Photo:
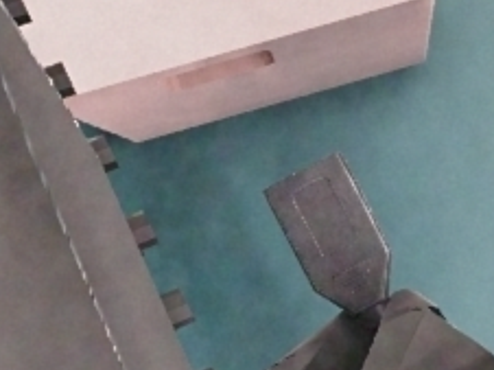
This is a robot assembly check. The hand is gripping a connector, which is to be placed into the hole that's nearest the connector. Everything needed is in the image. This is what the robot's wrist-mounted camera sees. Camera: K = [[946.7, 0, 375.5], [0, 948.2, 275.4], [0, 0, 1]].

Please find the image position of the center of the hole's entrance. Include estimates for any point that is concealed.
[218, 71]

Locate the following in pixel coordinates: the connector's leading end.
[301, 170]

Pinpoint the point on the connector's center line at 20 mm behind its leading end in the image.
[347, 259]

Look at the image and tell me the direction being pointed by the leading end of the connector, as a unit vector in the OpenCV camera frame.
[-0.46, -0.89, -0.04]

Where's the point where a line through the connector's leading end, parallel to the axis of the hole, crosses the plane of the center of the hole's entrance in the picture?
[271, 61]

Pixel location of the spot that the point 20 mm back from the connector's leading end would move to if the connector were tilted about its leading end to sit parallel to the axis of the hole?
[328, 266]

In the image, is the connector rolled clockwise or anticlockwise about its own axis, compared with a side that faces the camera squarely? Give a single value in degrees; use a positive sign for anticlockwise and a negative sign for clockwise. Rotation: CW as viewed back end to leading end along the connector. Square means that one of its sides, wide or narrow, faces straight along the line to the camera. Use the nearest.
2

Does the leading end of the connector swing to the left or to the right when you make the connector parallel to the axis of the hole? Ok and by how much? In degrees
12° right

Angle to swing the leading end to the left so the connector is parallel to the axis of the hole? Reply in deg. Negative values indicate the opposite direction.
-12

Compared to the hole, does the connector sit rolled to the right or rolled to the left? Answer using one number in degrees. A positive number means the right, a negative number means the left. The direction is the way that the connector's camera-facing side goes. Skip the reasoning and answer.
1

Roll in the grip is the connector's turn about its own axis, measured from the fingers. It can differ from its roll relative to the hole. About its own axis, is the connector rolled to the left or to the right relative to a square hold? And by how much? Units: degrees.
15° right

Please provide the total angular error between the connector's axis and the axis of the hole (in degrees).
12
